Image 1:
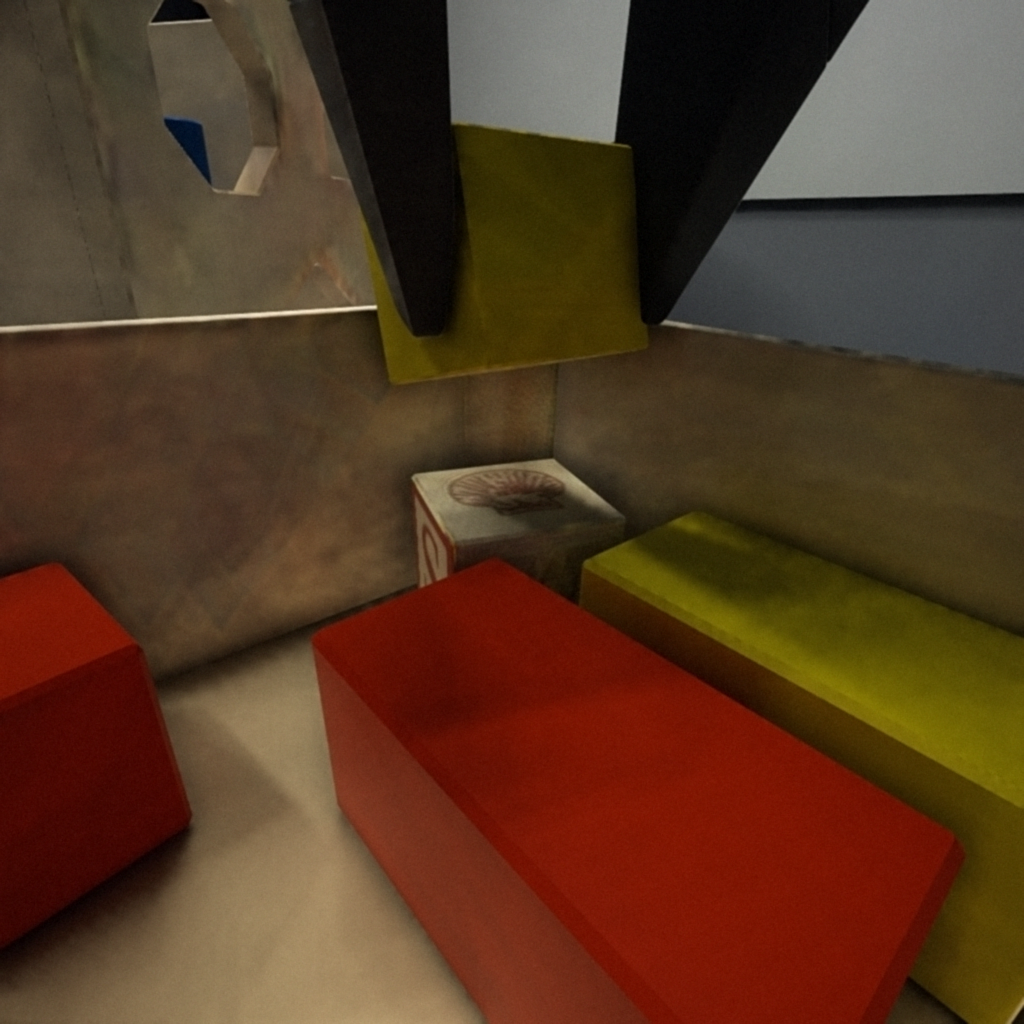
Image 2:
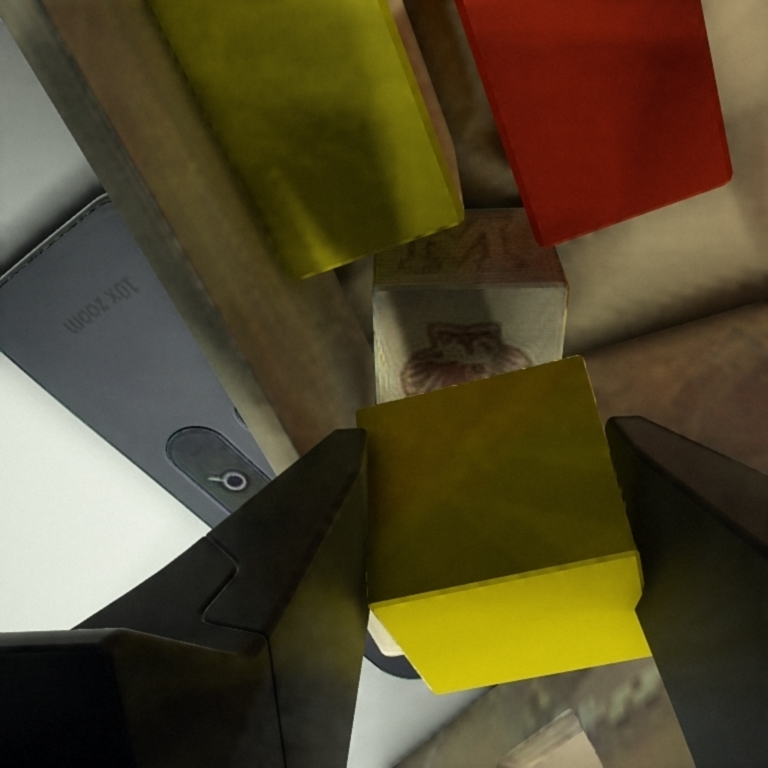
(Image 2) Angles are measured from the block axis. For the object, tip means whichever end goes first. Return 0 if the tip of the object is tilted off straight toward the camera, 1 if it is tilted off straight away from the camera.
0
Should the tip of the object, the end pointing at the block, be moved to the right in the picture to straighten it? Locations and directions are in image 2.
Yes
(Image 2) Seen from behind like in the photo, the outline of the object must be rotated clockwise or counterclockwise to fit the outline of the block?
clockwise
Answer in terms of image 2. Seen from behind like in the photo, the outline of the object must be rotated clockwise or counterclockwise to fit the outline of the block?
clockwise
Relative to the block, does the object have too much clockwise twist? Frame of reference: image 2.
No.
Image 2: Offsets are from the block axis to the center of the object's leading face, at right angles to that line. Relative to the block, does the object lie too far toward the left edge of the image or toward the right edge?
It lies too far toward the right edge.
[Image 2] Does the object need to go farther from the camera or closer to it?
Farther from the camera, by 2.5 mm.
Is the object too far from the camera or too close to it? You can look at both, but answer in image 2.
Too close to the camera, by 2.5 mm.
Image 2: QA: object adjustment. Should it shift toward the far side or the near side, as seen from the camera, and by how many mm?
Far side, 2.5 mm
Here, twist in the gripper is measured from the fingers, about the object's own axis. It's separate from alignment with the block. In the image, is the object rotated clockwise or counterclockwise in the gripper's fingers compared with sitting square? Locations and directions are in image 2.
counterclockwise
